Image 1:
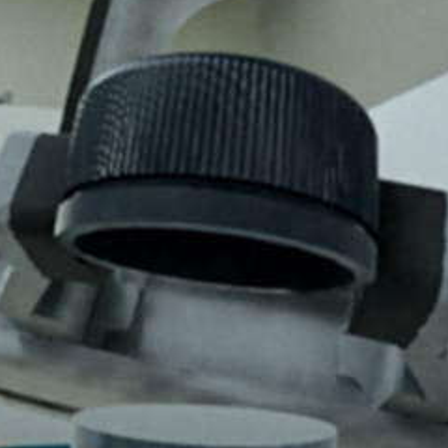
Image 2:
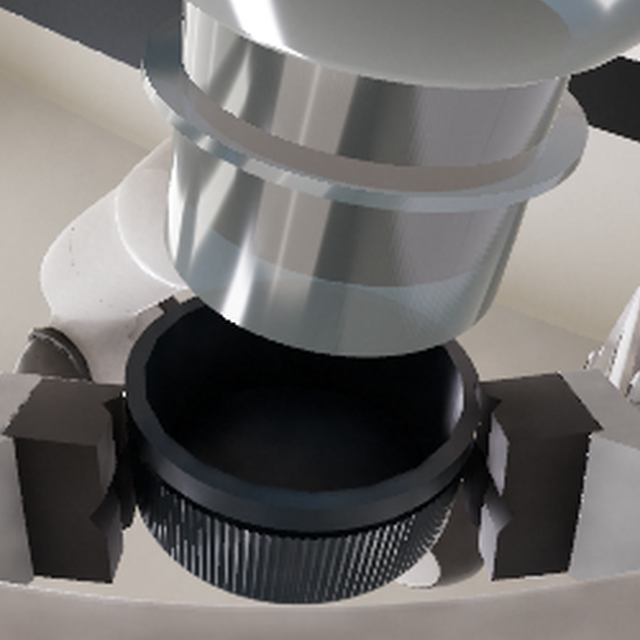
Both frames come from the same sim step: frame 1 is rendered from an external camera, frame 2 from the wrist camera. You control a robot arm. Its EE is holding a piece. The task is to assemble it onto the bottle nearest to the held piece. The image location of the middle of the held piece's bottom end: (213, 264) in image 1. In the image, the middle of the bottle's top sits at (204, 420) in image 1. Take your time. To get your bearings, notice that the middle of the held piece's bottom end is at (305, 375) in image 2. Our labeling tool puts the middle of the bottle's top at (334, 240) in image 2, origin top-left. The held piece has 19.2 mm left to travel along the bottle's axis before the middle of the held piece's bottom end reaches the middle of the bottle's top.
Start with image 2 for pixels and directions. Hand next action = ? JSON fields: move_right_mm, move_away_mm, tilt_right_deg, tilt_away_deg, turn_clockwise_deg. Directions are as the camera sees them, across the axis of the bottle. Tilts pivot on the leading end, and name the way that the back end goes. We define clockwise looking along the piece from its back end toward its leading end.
{"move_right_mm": -0.3, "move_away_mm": -0.6, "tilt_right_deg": -5, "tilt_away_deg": 3, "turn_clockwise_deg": 0}
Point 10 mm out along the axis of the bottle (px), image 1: (208, 339)
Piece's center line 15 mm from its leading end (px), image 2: (294, 465)
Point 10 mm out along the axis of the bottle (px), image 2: (316, 317)
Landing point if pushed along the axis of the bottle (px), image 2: (337, 237)
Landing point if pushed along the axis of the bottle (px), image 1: (207, 421)
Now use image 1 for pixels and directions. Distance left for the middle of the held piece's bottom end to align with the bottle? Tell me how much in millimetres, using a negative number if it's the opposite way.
+0.3
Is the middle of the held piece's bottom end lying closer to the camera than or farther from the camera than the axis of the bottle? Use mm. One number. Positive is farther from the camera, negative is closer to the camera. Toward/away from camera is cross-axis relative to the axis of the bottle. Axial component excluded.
-0.6
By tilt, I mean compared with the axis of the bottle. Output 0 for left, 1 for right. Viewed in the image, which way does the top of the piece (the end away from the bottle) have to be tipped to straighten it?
0
